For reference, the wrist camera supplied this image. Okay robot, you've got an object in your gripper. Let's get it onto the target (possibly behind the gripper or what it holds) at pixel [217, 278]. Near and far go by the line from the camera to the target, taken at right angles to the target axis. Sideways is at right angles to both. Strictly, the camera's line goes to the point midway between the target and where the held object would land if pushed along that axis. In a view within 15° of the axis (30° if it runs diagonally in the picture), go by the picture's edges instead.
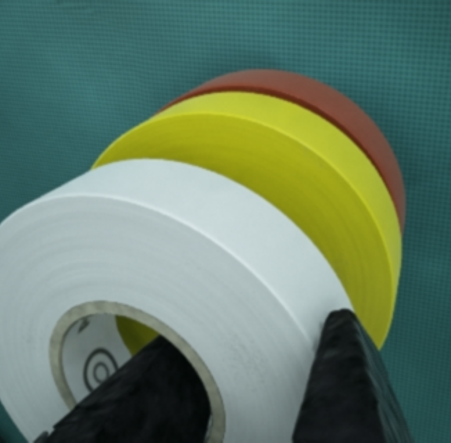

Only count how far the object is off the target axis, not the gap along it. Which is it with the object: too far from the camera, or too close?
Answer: Too far from the camera, 5.9 mm.

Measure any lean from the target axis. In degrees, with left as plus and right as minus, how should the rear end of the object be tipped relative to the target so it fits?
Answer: -4°
